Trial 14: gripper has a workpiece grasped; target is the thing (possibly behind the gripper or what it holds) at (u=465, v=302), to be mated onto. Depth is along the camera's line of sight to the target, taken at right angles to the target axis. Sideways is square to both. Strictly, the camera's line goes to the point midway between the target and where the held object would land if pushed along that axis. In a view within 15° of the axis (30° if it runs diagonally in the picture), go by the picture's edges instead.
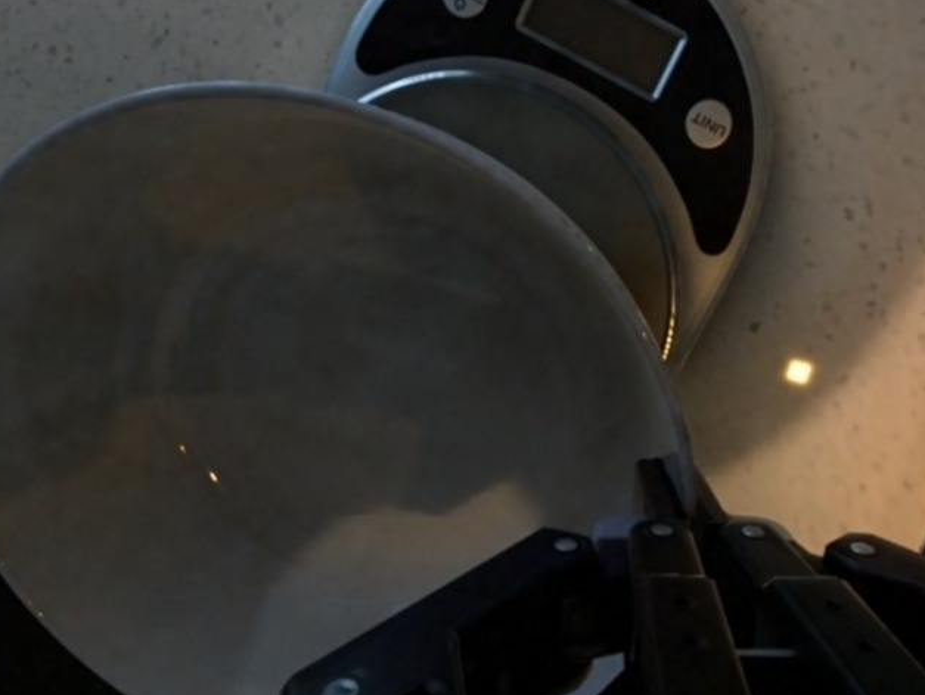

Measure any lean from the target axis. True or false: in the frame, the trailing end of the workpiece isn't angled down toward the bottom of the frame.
False

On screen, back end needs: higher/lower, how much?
Higher, 7.8°

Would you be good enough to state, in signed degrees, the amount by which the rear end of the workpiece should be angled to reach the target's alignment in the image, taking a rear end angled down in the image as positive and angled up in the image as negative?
-7.8°

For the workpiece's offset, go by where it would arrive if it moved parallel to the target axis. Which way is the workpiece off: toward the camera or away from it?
Away from the camera, 32.0 mm.

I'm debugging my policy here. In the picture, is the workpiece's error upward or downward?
Downward

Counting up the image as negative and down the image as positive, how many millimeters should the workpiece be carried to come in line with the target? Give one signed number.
-16.3 mm

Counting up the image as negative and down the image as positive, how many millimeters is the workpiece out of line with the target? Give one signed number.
+16.3 mm

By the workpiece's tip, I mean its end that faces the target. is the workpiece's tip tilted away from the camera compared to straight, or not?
no
